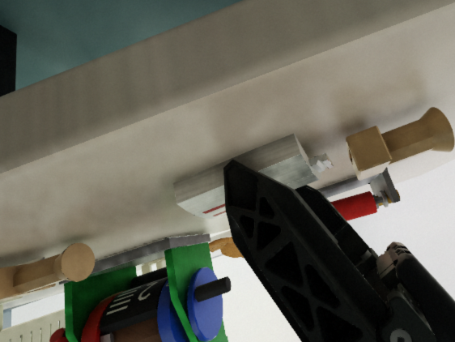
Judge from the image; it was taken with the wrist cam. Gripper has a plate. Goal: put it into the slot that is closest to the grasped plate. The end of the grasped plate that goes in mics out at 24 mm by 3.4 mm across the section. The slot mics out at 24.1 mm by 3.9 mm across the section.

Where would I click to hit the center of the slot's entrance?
(350, 157)

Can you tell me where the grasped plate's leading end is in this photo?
(330, 160)

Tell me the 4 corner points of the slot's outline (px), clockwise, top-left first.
(348, 147), (351, 155), (352, 164), (350, 158)

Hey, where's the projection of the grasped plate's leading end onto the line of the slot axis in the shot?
(331, 164)

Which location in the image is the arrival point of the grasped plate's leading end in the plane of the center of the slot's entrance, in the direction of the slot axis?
(349, 153)

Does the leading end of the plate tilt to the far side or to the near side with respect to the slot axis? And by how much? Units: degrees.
Near side, 1.4°

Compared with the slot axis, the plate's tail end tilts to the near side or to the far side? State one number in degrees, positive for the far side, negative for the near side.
+1.4

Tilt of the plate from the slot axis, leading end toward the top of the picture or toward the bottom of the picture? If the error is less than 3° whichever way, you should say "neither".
neither

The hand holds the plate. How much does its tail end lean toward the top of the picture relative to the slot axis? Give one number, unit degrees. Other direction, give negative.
-1.5
